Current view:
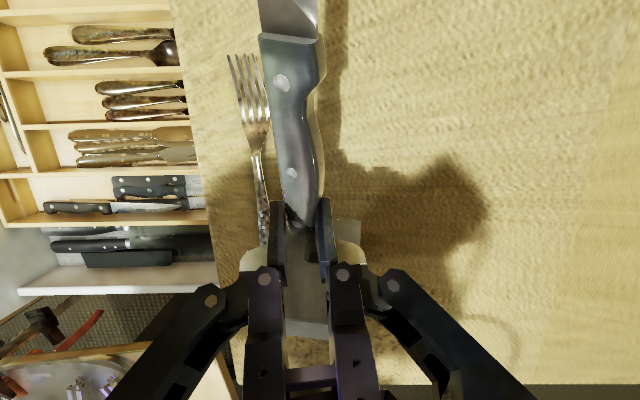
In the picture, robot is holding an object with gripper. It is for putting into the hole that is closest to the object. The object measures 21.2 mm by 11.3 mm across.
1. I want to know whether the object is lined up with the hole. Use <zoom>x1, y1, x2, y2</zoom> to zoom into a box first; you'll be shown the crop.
<zoom>220, 100, 410, 290</zoom>
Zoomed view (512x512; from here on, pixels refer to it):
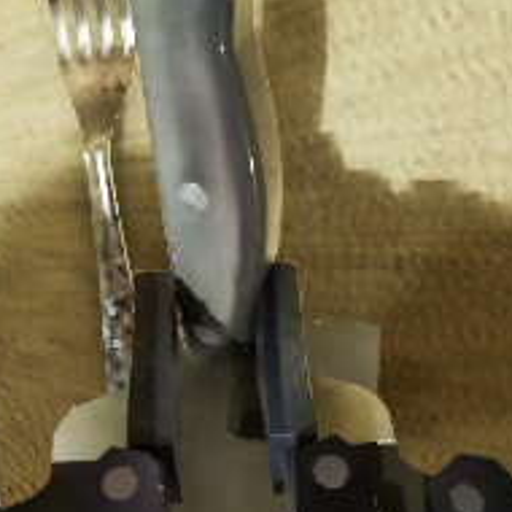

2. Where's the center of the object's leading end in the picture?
[236, 362]

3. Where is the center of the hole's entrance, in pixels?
[286, 408]

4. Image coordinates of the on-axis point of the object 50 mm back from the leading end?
[225, 202]

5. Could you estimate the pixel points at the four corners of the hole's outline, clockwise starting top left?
[234, 374], [346, 382], [341, 446], [223, 436]

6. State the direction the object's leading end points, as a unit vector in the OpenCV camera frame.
[0.00, 0.64, 0.77]

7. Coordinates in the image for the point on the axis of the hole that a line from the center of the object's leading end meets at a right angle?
[284, 398]

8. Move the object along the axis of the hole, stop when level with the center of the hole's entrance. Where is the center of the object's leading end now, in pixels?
[238, 372]

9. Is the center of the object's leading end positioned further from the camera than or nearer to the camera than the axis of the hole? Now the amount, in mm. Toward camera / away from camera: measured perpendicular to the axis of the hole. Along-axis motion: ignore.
Further, 11 mm

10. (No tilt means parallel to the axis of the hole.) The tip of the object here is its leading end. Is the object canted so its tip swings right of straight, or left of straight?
Left

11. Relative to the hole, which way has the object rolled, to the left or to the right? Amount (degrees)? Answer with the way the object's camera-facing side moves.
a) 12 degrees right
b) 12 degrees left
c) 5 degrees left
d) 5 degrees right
b

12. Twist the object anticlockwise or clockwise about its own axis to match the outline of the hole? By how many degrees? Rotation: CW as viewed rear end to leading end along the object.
Anticlockwise, 12 degrees

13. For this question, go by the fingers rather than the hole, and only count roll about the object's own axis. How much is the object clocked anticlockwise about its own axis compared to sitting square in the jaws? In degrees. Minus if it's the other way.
-25

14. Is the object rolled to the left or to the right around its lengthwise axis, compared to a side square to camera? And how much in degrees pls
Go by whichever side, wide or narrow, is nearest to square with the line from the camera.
Left, 25 degrees
